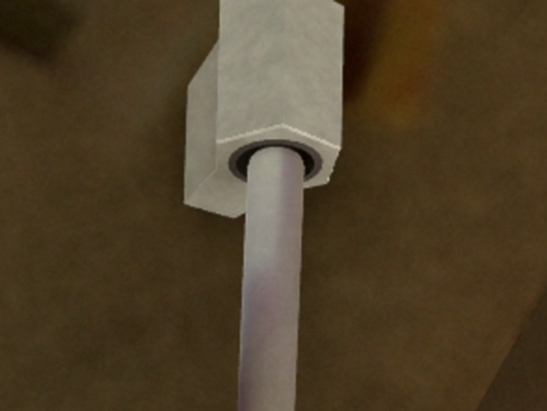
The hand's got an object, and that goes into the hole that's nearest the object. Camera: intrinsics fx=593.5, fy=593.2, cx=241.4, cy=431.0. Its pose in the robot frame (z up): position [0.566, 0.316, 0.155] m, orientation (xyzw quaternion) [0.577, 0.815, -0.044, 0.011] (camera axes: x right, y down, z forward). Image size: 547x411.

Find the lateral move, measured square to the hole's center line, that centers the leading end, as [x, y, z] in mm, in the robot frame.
[0.1, -0.3, -3.2]
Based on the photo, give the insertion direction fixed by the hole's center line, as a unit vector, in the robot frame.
[-0.95, -0.31, 0.00]
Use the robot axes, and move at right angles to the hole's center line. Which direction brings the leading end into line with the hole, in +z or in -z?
-z
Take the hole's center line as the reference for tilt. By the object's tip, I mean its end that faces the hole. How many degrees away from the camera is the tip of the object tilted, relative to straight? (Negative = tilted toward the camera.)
5°
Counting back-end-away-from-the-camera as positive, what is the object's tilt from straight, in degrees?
-5 degrees
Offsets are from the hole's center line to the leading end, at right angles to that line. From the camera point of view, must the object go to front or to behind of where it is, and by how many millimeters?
To behind, 3.2 mm
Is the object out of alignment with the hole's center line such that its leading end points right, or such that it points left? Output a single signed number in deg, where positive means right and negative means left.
+1
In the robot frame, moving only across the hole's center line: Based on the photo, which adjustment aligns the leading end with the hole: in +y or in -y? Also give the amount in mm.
0.3 mm -y
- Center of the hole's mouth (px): [275, 165]
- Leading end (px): [276, 159]
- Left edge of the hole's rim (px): [235, 165]
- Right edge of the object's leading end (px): [303, 159]
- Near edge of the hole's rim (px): [275, 143]
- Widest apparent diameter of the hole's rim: 78 px
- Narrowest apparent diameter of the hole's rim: 40 px
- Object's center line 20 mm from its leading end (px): [272, 249]
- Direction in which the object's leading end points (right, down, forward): [0.05, -0.99, 0.14]
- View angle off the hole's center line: 62 deg
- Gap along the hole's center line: 0.4 mm
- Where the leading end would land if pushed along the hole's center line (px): [276, 157]
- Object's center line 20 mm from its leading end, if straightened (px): [274, 252]
